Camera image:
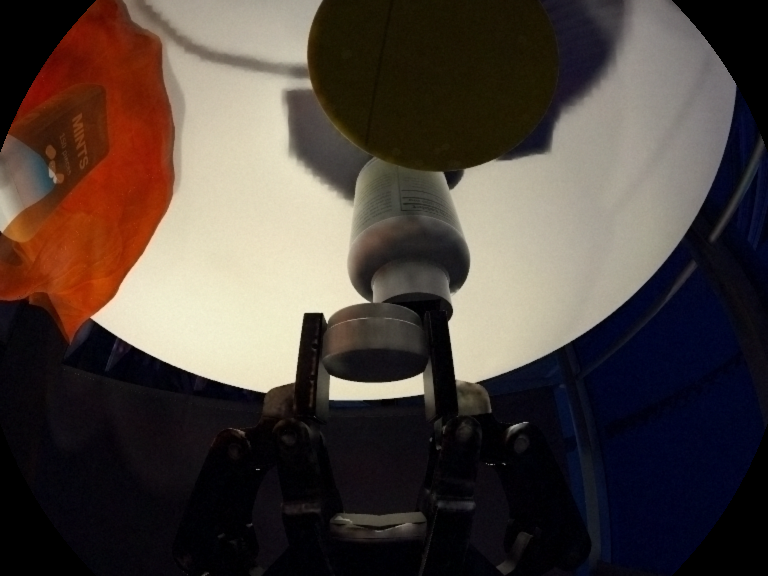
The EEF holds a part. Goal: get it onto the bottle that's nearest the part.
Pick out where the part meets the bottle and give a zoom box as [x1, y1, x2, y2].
[260, 160, 500, 400]
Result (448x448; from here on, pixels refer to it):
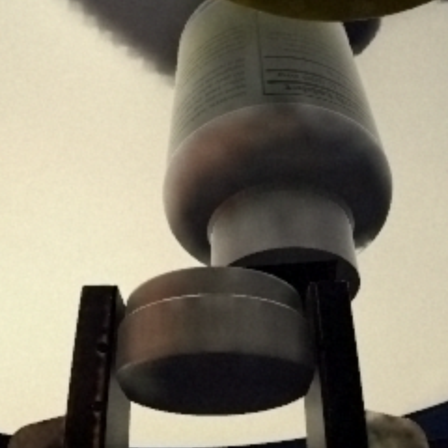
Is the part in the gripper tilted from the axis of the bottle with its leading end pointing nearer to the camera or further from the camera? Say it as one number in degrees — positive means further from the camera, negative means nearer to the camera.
-3
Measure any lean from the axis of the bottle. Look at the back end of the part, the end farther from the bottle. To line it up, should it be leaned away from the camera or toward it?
Toward it
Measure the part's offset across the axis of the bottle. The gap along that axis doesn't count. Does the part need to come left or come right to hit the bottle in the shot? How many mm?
Right, 15 mm
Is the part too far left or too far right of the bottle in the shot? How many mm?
Left, 15 mm
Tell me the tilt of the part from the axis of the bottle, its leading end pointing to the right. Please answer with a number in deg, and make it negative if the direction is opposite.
-1
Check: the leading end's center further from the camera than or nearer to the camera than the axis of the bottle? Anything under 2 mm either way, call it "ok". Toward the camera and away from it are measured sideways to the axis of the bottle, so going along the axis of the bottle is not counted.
ok
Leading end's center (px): (214, 312)
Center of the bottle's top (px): (286, 291)
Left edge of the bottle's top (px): (210, 294)
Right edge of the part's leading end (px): (301, 307)
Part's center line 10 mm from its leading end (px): (214, 357)
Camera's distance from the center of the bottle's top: 11.1 cm
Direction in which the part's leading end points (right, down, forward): [-0.03, -0.82, 0.57]
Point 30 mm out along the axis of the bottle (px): (295, 428)
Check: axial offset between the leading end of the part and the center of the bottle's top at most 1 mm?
No
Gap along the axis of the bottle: 5 mm
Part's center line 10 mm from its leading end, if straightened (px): (213, 356)
